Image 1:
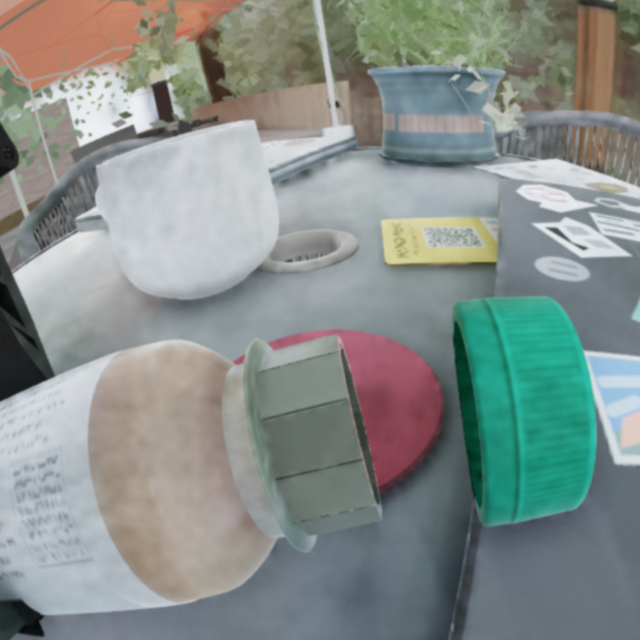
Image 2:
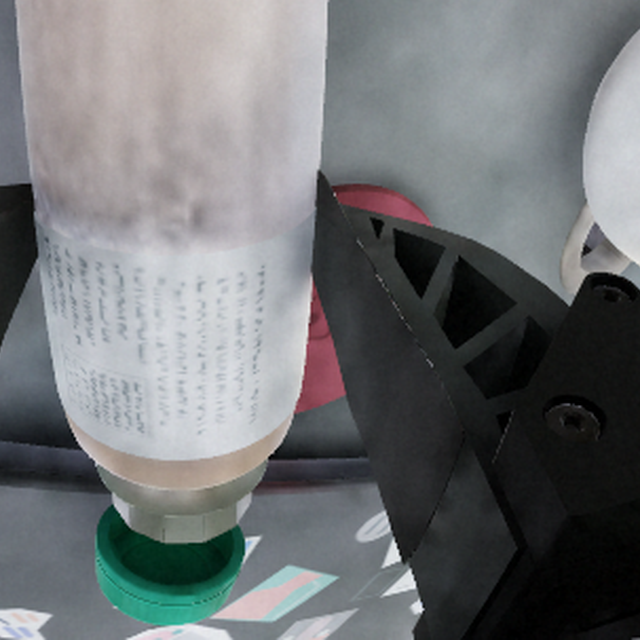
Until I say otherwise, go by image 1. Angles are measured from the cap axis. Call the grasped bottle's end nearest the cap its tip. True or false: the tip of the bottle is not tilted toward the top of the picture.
False
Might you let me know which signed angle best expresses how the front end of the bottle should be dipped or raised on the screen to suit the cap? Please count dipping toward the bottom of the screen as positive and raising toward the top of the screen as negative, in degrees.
+6°
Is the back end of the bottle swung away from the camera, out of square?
No
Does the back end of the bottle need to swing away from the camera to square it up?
Yes
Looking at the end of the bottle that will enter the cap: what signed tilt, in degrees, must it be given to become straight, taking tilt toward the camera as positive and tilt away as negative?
7°
